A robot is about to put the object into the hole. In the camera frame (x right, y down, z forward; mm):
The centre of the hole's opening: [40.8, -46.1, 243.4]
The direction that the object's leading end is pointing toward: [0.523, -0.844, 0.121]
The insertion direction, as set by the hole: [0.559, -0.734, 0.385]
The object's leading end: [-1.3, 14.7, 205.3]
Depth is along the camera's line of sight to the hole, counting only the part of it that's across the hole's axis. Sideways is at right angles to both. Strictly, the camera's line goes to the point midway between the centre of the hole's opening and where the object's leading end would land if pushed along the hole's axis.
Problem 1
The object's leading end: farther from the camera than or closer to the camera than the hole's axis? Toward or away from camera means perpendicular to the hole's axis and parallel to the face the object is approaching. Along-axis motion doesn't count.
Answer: Closer

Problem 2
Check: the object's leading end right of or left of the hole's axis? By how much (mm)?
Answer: Right, 3.6 mm

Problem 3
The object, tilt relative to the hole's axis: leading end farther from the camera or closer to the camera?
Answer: Closer
